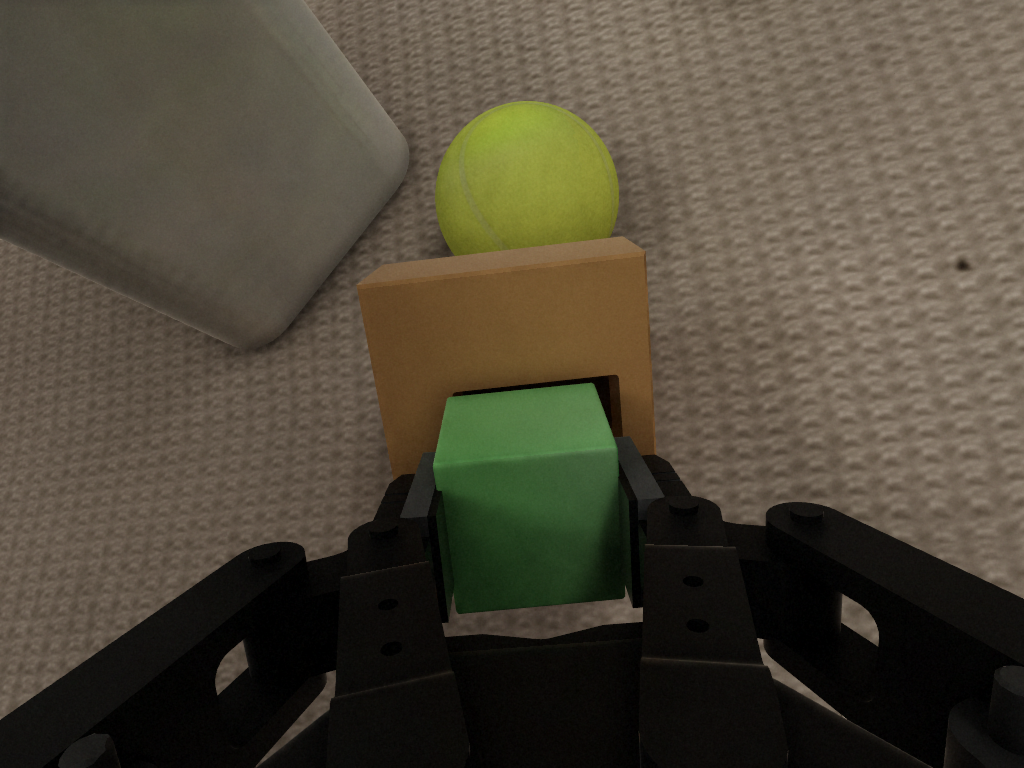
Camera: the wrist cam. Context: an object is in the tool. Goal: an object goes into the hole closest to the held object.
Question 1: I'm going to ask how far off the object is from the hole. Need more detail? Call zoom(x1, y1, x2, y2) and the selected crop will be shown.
zoom(360, 260, 700, 600)
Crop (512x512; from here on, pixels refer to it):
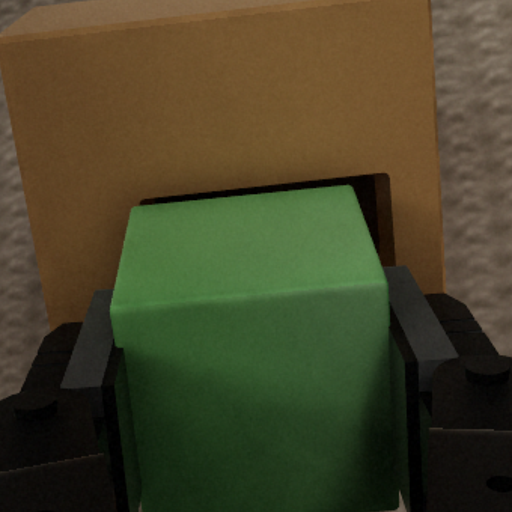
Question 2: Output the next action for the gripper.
Swing the object's tail end 2 degrees nearer to the camera, pivoting on its leading end. Shift the object 4 mm to the right and 2 mm further from the camera. Then push it straight in.
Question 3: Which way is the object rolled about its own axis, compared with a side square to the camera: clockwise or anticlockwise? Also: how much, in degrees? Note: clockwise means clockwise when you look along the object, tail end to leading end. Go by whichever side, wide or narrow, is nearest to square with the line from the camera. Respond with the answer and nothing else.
1 degree anticlockwise
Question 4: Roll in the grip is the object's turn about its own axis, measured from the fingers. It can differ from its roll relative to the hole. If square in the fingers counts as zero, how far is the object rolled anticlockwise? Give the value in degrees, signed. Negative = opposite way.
1
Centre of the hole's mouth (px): (276, 300)
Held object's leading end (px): (251, 293)
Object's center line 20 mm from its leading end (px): (256, 354)
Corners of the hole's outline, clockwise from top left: (138, 199), (389, 171), (404, 394), (171, 418)
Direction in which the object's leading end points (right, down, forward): [-0.01, -0.35, 0.94]
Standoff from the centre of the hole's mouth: 1 mm
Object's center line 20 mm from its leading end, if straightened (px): (254, 349)
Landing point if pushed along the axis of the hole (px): (251, 290)
